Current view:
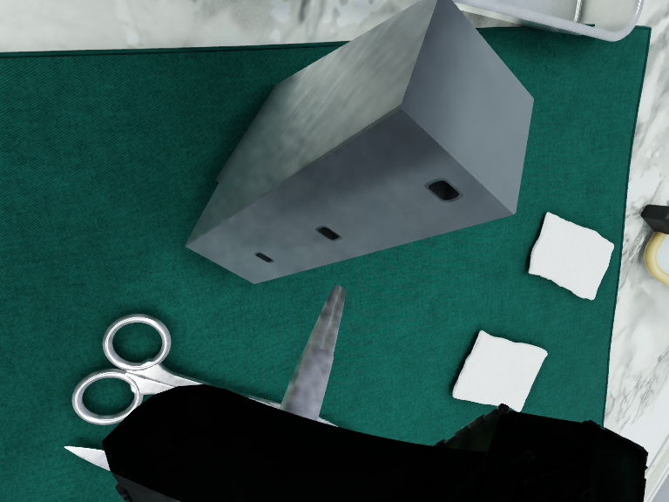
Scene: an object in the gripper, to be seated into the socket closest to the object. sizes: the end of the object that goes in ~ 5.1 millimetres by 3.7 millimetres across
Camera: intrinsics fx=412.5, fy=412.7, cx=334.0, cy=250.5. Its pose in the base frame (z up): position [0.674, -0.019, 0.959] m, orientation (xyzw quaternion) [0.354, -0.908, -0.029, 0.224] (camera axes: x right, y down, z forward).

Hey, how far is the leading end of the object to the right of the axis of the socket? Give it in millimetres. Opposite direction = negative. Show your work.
Leading end at (339, 287), socket at (328, 233)
Gap along the axis ≈ 15.7 mm
Pushed straight in, it lands at (358, 234)
Its miss has a component of 28.2 px to the right
Scale that way ≈ 3.7 px/mm
Offset = 28.2 / 3.7 = 7.6 mm
Final answer: 7.6
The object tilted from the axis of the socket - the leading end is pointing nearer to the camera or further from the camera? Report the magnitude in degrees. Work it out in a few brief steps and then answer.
If it were straight, the object would be seen about 70° from end-on
It's seen about 49° from end-on
Its rear end leans 70 - 49 = 21° nearer to the camera, so its leading end points further from the camera
Final answer: 21° further
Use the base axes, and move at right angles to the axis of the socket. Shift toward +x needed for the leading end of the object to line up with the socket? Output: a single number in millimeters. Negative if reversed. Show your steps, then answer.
Move to the right ≈ -7.6 mm, along [-0.82, -0.36, 0.44]
Move further from the camera ≈ 5.5 mm, along [-0.55, 0.29, -0.79]
x: -7.6 × -0.82 + 5.5 × -0.55 = 3.2 mm
Final answer: 3.2
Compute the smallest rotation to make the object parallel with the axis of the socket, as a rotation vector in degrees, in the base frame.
[-17, -8, 9]
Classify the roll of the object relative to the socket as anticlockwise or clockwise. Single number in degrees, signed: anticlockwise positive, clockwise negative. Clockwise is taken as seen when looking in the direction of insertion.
16
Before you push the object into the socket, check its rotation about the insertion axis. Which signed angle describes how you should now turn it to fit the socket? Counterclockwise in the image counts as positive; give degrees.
-16°
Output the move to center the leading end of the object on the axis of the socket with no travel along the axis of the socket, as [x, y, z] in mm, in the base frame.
[3.3, 4.3, -7.7]
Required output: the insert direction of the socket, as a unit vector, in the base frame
[0.16, -0.89, -0.43]
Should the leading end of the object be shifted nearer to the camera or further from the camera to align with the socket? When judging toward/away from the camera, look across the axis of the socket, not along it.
further
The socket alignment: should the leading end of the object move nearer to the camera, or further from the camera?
further
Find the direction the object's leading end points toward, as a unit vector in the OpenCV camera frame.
[0.25, -0.65, 0.71]
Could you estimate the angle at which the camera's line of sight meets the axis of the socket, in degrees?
63
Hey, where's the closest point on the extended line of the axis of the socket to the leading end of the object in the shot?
(309, 284)
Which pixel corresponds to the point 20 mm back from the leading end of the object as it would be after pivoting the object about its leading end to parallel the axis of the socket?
(312, 365)
